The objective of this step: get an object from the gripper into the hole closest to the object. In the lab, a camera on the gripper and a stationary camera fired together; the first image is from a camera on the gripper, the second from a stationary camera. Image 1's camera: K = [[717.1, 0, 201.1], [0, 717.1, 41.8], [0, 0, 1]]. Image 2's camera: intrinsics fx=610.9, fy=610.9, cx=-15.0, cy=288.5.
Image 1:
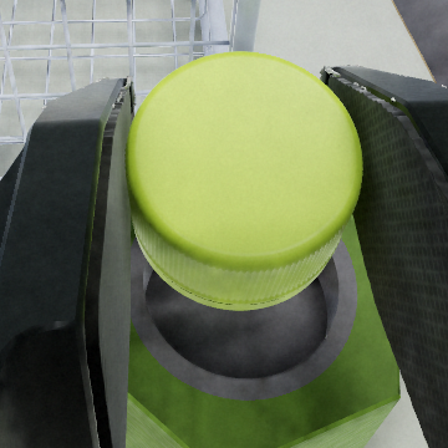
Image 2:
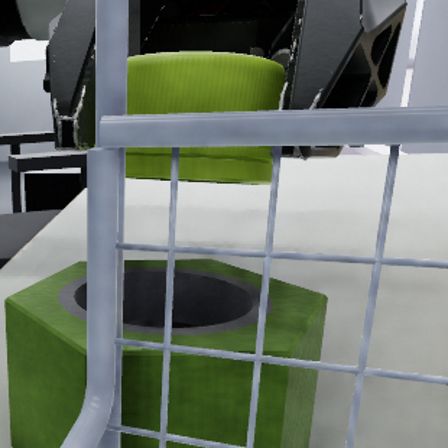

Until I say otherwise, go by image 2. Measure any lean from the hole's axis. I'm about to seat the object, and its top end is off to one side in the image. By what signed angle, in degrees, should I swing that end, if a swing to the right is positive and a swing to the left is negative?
-4°

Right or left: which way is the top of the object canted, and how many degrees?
Right, 4 degrees

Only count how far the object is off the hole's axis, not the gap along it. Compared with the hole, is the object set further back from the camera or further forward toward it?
Further forward

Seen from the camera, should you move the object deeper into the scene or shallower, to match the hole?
Deeper

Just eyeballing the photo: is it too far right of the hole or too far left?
It's too far right.

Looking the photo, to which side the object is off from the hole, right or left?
Right

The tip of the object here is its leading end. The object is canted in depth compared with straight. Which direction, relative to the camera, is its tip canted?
Toward the camera

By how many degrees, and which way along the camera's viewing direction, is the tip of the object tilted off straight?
9° toward the camera
